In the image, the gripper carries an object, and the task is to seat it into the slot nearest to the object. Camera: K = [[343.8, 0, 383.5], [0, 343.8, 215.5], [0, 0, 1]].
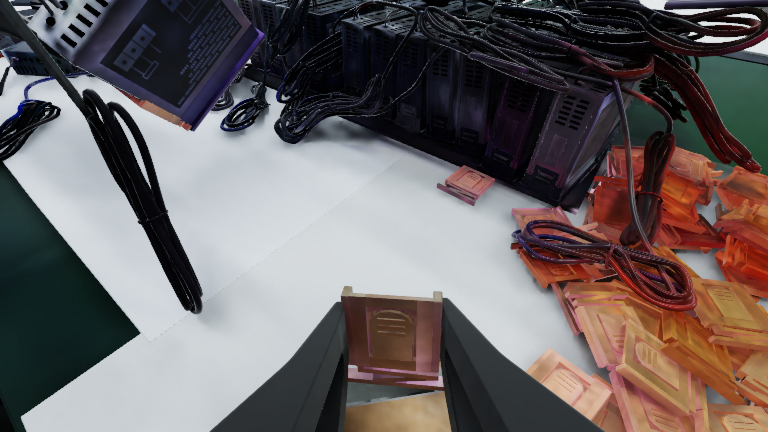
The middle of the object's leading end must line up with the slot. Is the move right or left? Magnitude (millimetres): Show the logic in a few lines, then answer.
Leading end at (393, 380), slot at (385, 387)
Gap along the axis ≈ 3.2 mm
Pushed straight in, it lands at (394, 387)
Its miss has a component of 8.6 px right
Scale that way ≈ 2.99 px/mm
Offset = 8.6 / 2.99 = 2.9 mm
Answer: Left, 2.9 mm
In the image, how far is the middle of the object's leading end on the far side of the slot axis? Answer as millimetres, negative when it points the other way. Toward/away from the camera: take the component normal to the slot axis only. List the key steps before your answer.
Leading end at (393, 380), slot at (385, 387)
Gap along the axis ≈ 3.2 mm
Pushed straight in, it lands at (394, 387)
Its miss has a component of 0.7 px toward the camera
Scale that way ≈ 2.65 px/mm
Offset = 0.7 / 2.65 = 0.3 mm
Answer: -0.3
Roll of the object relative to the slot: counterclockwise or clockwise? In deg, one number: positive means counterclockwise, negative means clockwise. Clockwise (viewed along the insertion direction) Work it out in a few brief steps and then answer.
Across its leading end, its midline runs from (345, 376) to (444, 385)
Matched to the slot, that would run from (344, 388) to (441, 373)
So it's rolled about 16° clockwise
Answer: -16
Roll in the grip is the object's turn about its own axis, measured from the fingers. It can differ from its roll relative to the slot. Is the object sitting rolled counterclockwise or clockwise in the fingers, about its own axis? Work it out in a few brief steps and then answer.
Across its leading end, its midline runs from (345, 376) to (444, 385)
Square in the fingers, that would run from (344, 382) to (443, 379)
So it's rolled about 8° clockwise
Answer: Clockwise
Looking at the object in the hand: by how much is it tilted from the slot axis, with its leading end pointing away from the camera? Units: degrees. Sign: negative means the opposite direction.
0
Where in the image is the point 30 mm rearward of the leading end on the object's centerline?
(391, 310)
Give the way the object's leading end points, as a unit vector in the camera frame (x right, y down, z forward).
[0.03, 0.90, 0.44]
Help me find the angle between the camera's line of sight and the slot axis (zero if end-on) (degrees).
38 deg
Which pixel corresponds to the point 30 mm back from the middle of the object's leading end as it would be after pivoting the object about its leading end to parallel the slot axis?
(391, 310)
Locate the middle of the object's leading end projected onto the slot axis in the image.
(385, 380)
